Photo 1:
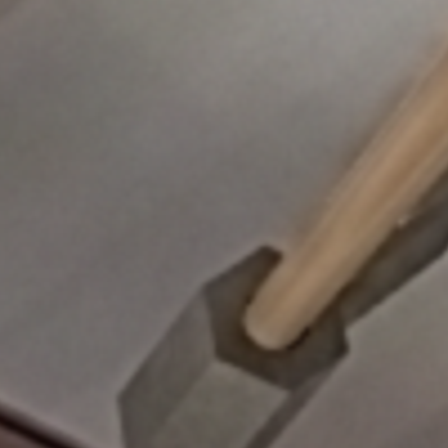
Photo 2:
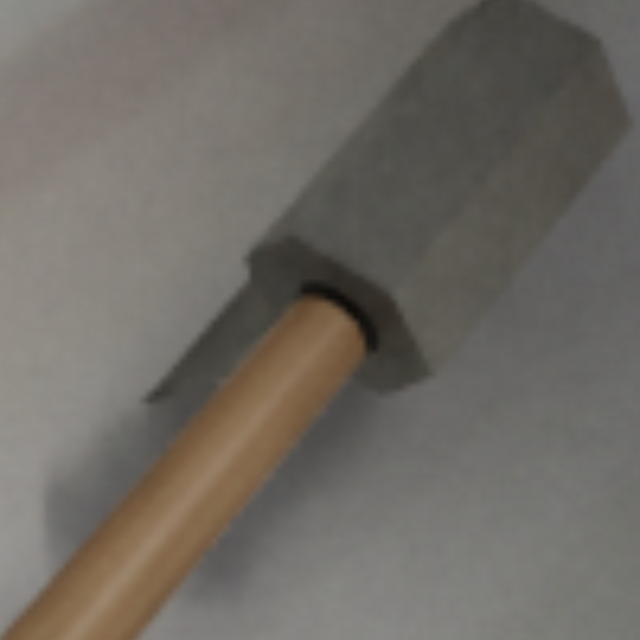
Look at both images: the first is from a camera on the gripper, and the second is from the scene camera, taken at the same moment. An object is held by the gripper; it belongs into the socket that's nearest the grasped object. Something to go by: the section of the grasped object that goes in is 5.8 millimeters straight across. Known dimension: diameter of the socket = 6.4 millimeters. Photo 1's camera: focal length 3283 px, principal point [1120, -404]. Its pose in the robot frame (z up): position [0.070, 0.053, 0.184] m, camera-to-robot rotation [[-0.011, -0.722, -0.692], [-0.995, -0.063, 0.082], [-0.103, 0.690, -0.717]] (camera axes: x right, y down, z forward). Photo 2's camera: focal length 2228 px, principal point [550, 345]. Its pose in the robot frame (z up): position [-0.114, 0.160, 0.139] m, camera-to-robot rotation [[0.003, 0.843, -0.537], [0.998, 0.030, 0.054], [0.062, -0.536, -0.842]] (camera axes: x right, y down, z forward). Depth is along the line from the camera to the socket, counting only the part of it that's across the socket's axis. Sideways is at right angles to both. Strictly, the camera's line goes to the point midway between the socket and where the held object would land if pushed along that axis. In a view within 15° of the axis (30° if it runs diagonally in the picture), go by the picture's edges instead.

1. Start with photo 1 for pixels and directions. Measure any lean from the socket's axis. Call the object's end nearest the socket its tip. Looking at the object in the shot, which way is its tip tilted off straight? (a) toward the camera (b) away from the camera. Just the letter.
b
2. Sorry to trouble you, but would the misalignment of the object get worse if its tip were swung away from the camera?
Yes
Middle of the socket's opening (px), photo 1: [277, 317]
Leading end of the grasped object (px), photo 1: [272, 321]
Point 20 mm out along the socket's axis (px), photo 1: [354, 220]
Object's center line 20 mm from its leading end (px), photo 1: [342, 235]
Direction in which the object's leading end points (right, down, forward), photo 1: [-0.49, 0.54, 0.68]
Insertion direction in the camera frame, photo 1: [-0.52, 0.58, 0.63]
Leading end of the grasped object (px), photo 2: [333, 325]
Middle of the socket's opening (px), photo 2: [338, 318]
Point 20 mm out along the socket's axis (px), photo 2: [151, 546]
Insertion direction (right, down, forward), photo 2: [0.52, -0.70, 0.48]
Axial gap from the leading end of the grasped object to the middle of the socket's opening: 0.1 cm
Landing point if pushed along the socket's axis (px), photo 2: [345, 310]
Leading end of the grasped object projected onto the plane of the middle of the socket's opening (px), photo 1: [267, 328]
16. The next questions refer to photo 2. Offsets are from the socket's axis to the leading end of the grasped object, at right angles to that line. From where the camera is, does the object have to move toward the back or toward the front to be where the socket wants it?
back
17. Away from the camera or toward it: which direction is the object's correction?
Away from the camera.
